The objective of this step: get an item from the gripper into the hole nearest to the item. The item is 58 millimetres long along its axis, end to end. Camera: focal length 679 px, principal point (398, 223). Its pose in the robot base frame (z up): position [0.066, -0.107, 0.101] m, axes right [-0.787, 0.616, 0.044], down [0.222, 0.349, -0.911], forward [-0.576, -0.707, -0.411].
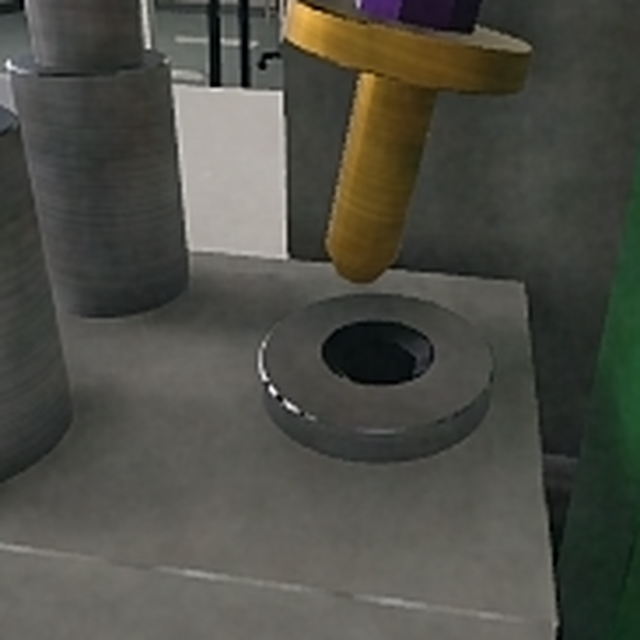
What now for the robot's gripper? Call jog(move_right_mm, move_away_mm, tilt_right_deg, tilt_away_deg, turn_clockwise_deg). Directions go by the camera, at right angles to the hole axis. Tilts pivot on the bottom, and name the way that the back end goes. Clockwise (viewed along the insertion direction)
jog(2.6, -3.7, -10, -1, 0)

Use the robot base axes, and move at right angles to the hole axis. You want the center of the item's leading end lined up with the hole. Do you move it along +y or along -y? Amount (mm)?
+y, 4.5 mm

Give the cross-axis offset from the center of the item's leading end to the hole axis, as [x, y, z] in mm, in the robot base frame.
[0.1, 4.5, 0.0]

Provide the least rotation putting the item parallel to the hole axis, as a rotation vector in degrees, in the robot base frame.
[5, 9, 0]

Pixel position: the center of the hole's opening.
(378, 350)

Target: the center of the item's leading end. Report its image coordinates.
(356, 273)

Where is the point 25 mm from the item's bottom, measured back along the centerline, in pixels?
(406, 50)

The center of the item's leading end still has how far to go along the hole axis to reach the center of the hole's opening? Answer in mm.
7.7 mm

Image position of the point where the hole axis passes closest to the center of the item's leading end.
(380, 290)

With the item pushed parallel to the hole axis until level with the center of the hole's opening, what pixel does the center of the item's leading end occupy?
(355, 331)
